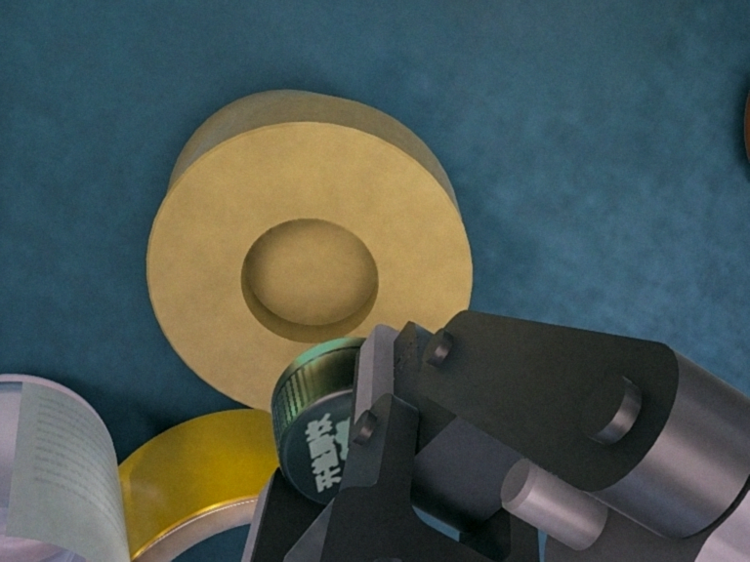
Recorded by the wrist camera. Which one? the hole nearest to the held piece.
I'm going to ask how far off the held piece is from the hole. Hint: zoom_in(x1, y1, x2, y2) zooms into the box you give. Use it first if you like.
zoom_in(130, 100, 560, 530)
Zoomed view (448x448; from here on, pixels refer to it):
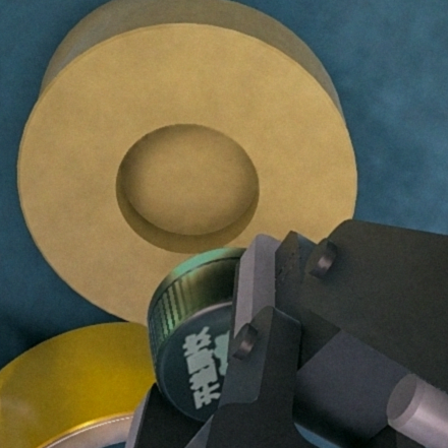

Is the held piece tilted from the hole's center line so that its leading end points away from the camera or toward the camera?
Toward

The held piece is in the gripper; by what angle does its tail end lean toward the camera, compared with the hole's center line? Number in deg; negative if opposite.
-3

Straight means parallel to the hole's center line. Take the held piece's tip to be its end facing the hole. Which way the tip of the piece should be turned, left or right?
It should be turned to the right.

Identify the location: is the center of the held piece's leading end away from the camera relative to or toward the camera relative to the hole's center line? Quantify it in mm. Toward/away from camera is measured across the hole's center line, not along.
Away, 9.6 mm

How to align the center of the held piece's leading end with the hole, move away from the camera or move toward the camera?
Toward

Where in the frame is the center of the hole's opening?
(187,190)

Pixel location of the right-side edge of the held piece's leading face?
(299,309)

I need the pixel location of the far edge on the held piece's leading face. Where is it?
(217,373)

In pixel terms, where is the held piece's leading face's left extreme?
(146,316)

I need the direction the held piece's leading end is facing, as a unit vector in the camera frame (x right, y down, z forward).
[-0.22, -0.48, 0.85]

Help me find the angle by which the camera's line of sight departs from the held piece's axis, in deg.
38°

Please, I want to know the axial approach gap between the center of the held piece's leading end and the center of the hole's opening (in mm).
34.2 mm

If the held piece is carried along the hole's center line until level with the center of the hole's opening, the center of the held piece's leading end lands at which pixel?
(228,232)

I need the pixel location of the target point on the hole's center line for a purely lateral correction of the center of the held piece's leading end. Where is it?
(176,265)
